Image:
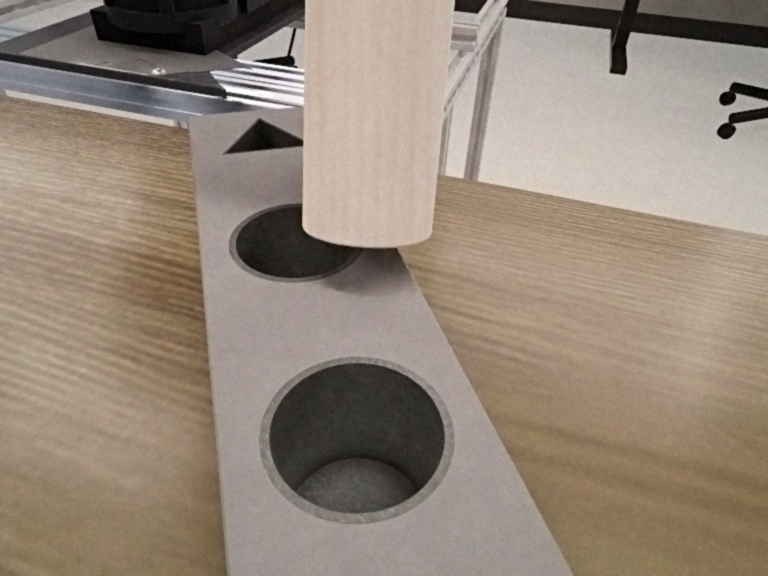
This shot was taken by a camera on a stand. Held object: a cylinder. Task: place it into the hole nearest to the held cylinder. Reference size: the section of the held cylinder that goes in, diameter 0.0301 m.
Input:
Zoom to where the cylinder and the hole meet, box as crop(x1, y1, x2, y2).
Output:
crop(160, 0, 630, 470)
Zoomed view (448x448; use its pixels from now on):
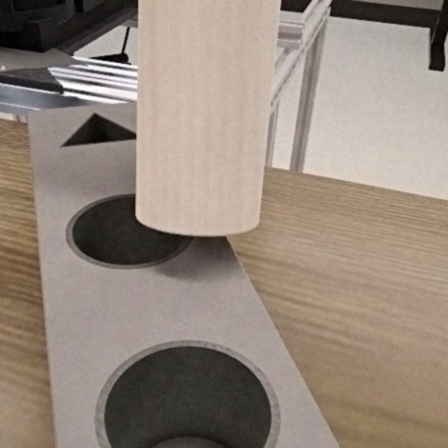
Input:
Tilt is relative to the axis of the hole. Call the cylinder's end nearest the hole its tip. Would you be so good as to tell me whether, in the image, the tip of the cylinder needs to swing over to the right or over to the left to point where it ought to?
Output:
It needs to swing 4° over to the right.
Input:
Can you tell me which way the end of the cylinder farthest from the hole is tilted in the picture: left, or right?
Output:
Right
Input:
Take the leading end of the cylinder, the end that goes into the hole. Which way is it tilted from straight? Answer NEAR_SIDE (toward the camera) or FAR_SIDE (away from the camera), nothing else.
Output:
NEAR_SIDE
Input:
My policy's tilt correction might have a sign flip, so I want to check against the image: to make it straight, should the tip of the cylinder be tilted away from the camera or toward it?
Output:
The tip should be tilted away from the camera.
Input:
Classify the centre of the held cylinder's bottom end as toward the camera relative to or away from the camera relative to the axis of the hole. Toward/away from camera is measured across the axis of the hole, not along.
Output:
Toward
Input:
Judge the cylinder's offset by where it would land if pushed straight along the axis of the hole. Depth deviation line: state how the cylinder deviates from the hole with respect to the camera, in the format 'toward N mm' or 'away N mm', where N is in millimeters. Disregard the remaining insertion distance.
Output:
toward 9.5 mm
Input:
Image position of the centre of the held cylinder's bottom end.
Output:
[197, 219]
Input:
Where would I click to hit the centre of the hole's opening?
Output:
[131, 228]
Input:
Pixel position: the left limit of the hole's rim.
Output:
[71, 229]
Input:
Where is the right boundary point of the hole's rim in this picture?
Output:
[189, 226]
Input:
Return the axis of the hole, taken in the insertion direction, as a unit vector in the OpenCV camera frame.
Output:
[-0.04, 0.76, 0.65]
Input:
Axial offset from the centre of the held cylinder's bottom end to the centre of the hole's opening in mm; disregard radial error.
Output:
8.7 mm
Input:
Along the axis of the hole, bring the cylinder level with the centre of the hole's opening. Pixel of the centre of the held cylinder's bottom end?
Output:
[196, 248]
